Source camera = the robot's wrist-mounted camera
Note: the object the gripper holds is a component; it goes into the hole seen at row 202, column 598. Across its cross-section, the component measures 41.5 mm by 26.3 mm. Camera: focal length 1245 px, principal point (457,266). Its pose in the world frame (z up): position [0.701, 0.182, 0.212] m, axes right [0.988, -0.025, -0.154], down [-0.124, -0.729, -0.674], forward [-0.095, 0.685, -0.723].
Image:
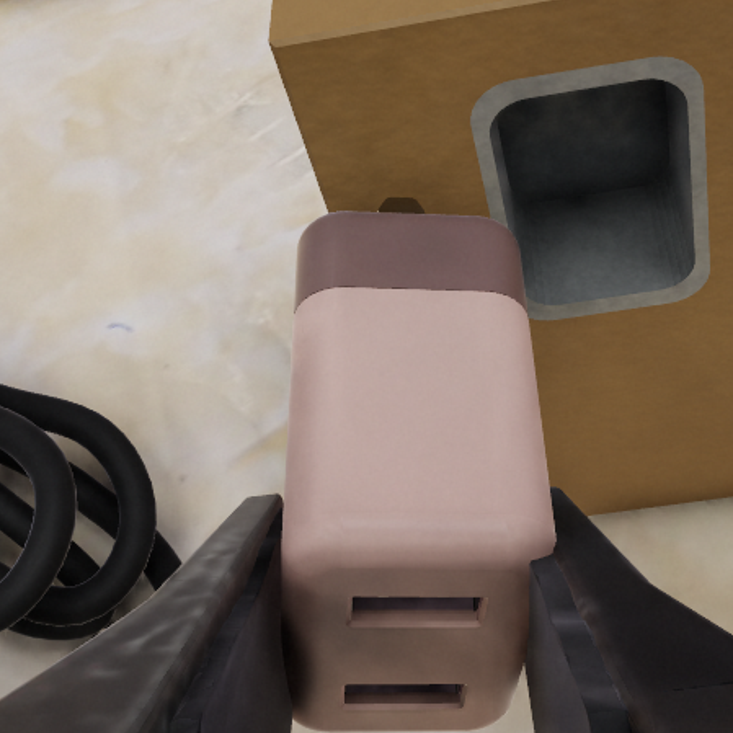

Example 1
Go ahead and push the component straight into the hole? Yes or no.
No. Roll the component 16 deg counterclockwise, as seen from its back end. Move the component 28.5 mm right and 6.0 mm away from the camera. Then push it straight in.
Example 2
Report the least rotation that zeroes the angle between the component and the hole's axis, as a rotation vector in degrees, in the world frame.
[1, 0, -1]
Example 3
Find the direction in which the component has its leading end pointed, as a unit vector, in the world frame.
[-0.03, 1.00, -0.01]
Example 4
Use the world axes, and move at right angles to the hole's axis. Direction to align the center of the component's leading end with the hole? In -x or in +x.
+x
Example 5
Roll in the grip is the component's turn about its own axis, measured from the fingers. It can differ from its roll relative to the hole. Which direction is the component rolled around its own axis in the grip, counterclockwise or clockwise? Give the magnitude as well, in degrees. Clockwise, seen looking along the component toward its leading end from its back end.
clockwise, 7 deg
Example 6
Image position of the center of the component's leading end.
(397,234)
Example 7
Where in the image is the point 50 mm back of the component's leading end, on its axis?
(406,554)
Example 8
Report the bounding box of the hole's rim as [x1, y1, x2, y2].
[483, 72, 696, 310]
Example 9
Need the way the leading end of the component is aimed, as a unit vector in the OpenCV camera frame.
[-0.05, -0.71, 0.70]
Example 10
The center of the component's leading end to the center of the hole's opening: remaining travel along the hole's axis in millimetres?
8.5 mm
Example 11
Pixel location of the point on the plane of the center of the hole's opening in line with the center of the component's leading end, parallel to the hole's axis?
(396,192)
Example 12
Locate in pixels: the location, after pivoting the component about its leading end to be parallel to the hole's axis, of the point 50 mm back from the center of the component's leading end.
(403,558)
